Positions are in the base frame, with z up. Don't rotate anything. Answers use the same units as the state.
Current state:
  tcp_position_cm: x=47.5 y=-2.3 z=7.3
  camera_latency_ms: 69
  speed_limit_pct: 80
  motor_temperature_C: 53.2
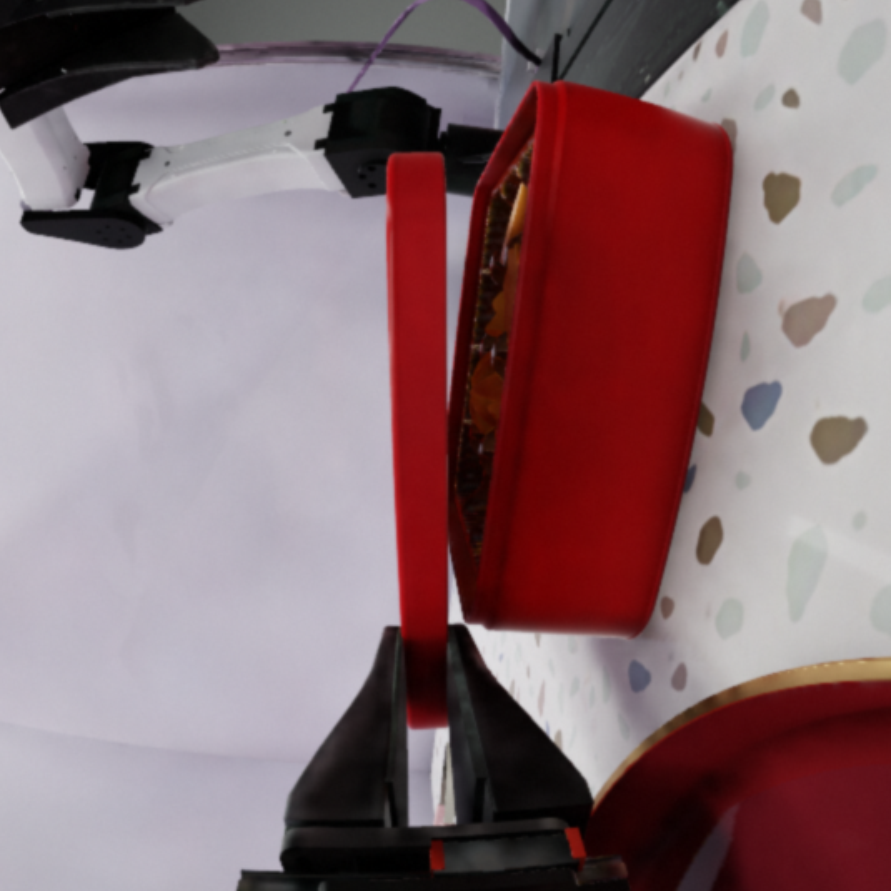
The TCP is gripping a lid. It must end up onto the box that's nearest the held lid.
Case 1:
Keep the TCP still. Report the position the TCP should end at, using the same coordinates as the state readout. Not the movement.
x=47.5 y=-2.3 z=7.3
